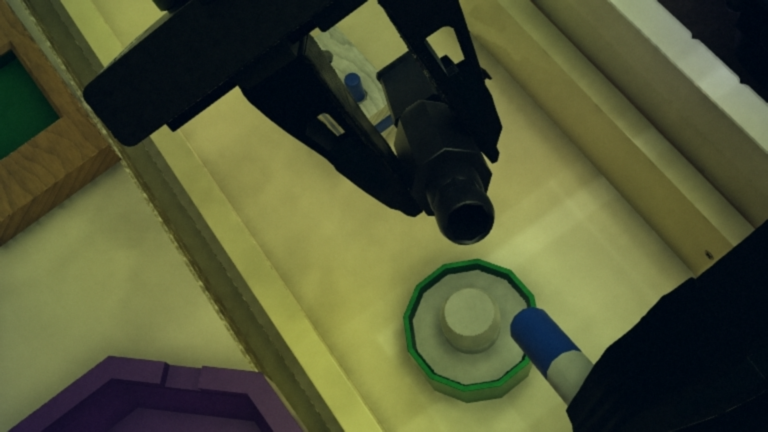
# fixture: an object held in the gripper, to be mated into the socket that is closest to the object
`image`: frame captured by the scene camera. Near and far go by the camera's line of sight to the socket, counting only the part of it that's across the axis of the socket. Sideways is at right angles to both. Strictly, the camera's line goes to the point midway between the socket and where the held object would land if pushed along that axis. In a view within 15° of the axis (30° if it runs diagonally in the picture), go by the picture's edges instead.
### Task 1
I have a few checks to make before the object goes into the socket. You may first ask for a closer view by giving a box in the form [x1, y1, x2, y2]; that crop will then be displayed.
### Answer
[380, 110, 700, 430]
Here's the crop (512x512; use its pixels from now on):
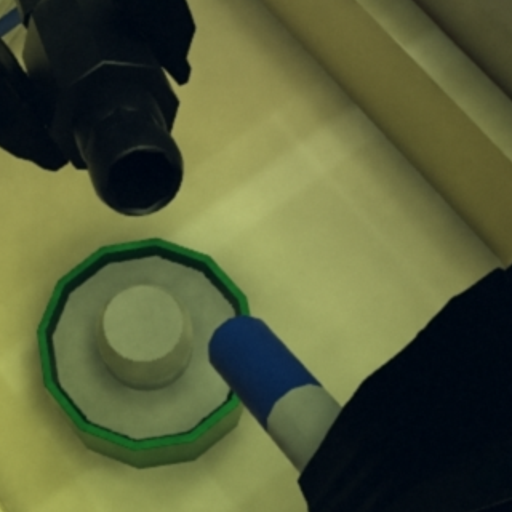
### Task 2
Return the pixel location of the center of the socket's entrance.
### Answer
(141, 182)
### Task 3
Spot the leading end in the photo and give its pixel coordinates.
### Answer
(235, 340)
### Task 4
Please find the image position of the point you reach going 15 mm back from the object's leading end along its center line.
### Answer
(291, 406)
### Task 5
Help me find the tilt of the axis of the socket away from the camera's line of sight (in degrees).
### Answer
35.6
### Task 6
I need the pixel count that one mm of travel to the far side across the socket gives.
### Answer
5.5
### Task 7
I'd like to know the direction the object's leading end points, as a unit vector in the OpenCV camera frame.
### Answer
[-0.32, -0.43, 0.85]
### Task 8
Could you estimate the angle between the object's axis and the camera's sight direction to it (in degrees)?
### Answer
43.2
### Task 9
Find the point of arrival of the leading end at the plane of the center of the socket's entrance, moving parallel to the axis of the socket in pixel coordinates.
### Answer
(168, 195)
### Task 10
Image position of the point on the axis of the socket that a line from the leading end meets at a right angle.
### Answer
(205, 327)
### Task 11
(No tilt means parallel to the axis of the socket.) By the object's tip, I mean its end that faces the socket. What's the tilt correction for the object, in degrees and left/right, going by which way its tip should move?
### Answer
11.1° right
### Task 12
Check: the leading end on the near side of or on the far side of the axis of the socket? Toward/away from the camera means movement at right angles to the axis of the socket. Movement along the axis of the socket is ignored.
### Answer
far side
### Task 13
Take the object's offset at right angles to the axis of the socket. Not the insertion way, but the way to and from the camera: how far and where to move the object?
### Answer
4 mm closer to the camera
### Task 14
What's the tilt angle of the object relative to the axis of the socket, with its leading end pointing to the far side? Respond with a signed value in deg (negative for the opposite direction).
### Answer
0.9
